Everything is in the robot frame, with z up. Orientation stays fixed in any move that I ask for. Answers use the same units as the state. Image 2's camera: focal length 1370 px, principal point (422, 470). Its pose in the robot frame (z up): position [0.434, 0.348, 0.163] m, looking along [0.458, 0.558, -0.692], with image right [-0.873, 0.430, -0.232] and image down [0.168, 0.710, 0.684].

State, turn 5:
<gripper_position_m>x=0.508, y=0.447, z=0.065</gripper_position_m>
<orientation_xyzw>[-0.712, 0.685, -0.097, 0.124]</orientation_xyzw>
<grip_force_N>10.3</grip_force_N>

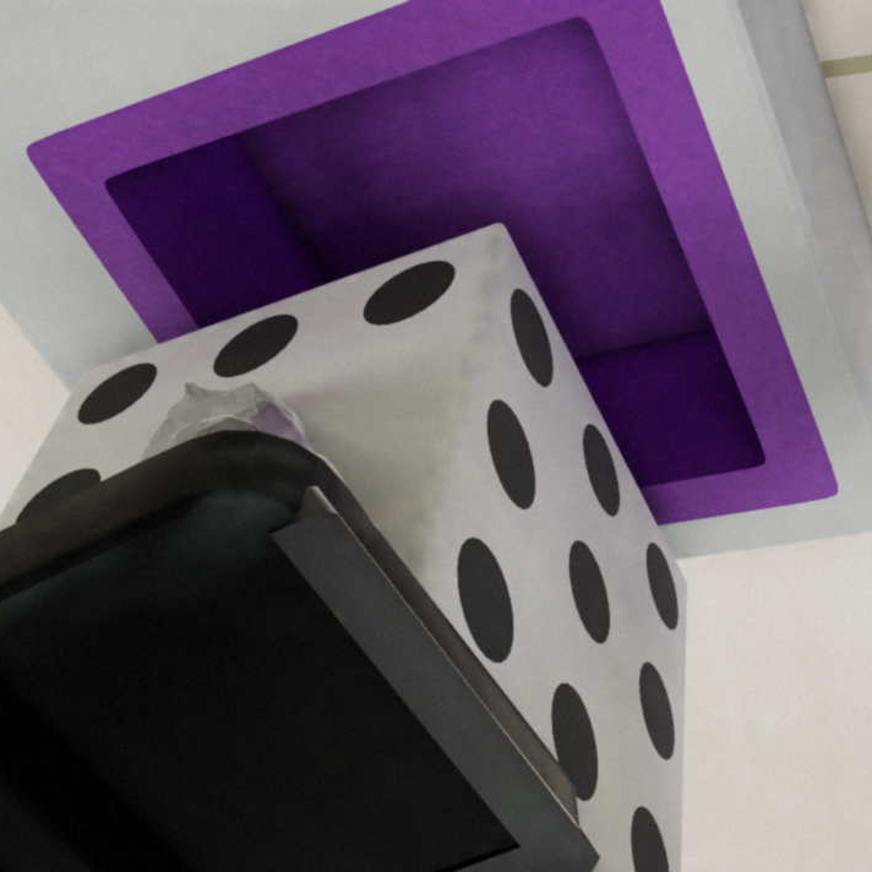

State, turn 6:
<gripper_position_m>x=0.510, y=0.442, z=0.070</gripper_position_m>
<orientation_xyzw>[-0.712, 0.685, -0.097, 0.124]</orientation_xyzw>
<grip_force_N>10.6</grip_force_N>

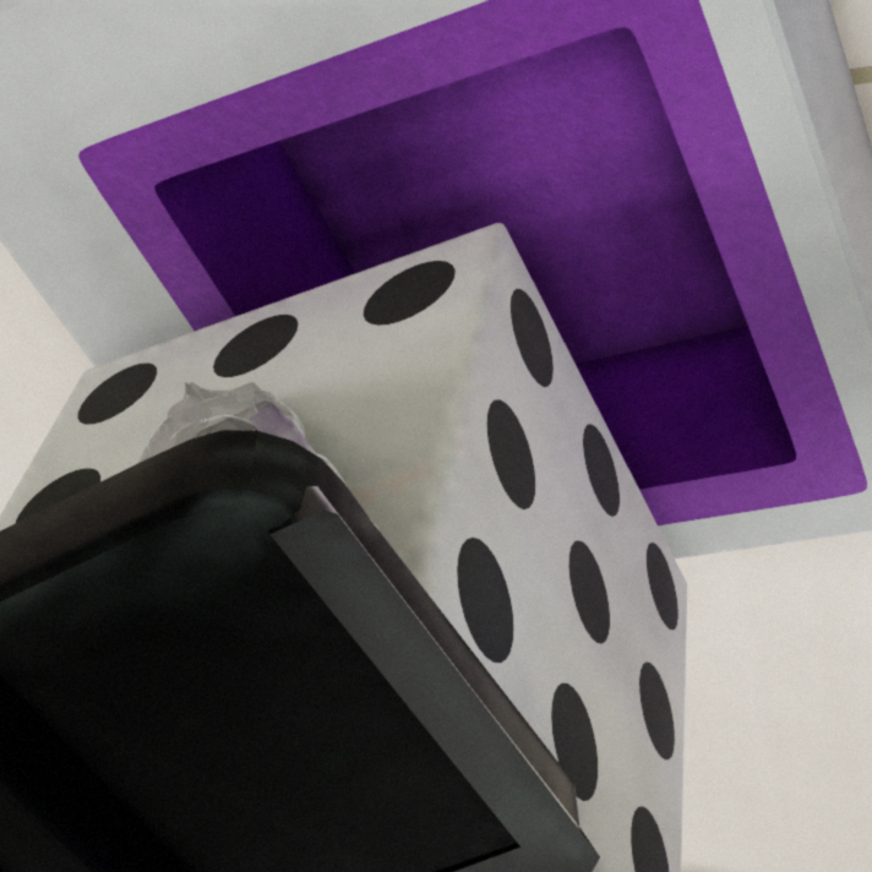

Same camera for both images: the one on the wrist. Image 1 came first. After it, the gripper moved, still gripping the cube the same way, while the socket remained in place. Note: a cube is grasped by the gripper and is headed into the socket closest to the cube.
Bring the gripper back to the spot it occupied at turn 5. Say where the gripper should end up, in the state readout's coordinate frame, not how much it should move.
x=0.508, y=0.447, z=0.065
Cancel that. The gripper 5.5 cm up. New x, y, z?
x=0.510, y=0.442, z=0.125
